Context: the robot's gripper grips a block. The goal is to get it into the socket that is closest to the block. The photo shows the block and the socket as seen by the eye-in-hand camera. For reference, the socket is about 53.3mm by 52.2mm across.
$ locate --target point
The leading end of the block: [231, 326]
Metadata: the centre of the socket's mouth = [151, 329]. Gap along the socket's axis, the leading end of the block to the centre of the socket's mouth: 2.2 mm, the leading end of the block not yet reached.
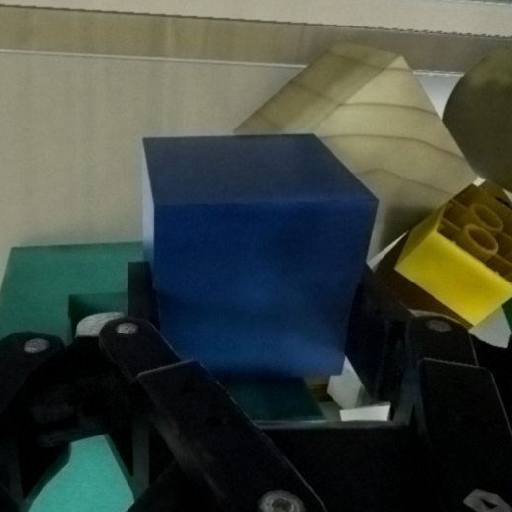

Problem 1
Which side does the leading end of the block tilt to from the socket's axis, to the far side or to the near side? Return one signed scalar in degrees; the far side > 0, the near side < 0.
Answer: 4

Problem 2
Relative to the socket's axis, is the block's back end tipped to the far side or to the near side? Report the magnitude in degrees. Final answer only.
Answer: near side, 4°

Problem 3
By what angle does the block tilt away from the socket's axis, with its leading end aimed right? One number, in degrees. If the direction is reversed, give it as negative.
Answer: 0

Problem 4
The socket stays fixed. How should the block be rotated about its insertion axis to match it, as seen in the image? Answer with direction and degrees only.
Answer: counterclockwise 2 degrees

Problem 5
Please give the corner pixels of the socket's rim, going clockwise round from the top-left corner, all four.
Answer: [68, 294], [218, 287], [256, 372], [64, 384]

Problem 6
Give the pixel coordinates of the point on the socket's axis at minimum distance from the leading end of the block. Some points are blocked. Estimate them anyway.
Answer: [151, 323]

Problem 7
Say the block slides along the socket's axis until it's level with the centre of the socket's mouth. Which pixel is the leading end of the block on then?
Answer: [231, 332]

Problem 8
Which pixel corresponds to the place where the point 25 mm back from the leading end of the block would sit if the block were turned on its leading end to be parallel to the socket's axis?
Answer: [236, 252]
